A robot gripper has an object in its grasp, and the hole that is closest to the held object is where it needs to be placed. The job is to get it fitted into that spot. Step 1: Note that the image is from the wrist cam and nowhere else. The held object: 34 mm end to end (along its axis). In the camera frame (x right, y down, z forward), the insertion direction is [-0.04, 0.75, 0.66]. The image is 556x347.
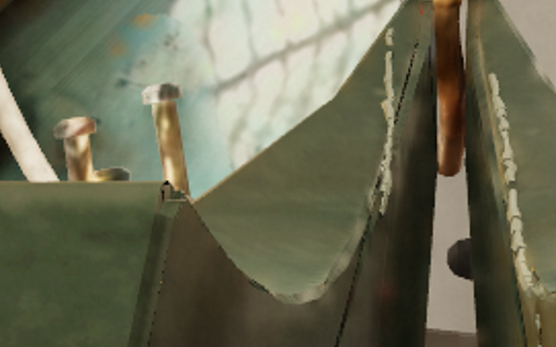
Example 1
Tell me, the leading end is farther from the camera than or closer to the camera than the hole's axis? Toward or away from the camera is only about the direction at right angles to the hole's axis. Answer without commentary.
Closer
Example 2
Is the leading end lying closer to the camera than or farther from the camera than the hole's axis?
Closer
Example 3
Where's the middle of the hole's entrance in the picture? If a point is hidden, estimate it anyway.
(474, 259)
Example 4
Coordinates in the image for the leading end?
(447, 166)
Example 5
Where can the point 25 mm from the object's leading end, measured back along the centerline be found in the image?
(448, 20)
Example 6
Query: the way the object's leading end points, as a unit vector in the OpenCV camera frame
[-0.02, 0.76, 0.64]
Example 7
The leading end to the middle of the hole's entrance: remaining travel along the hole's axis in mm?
23.1 mm
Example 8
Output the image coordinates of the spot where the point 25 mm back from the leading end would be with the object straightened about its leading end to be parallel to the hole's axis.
(452, 23)
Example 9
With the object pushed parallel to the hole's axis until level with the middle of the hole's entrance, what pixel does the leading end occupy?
(444, 276)
